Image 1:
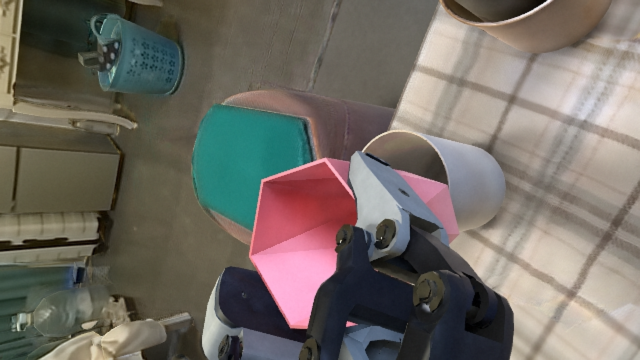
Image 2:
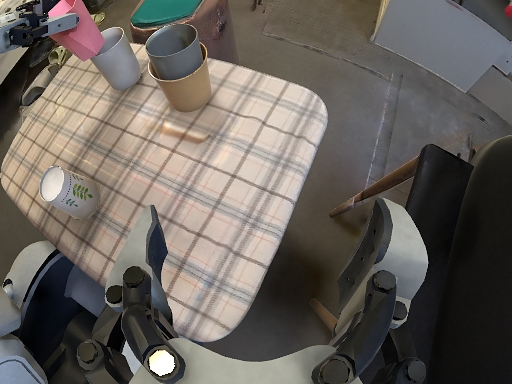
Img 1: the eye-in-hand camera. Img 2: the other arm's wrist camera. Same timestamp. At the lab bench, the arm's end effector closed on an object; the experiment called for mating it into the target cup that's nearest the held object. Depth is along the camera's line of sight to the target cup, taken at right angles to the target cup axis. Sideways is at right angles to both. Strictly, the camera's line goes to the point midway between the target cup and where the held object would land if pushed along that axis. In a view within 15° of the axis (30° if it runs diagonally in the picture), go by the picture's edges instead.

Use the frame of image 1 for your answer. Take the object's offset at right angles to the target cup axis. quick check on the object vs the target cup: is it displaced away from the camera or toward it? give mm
toward the camera, 15 mm
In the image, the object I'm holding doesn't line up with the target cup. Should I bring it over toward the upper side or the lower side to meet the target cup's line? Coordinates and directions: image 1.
upper
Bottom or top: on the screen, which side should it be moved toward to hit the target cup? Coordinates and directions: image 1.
top
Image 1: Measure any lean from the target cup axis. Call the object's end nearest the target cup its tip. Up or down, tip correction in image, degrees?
Down 5°
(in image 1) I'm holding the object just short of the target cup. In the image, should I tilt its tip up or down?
Down
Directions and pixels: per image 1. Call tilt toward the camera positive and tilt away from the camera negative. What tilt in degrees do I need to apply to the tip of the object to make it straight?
+5°
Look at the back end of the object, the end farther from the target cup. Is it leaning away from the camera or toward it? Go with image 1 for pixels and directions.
Toward it
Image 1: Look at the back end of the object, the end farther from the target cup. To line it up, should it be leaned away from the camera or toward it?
Away
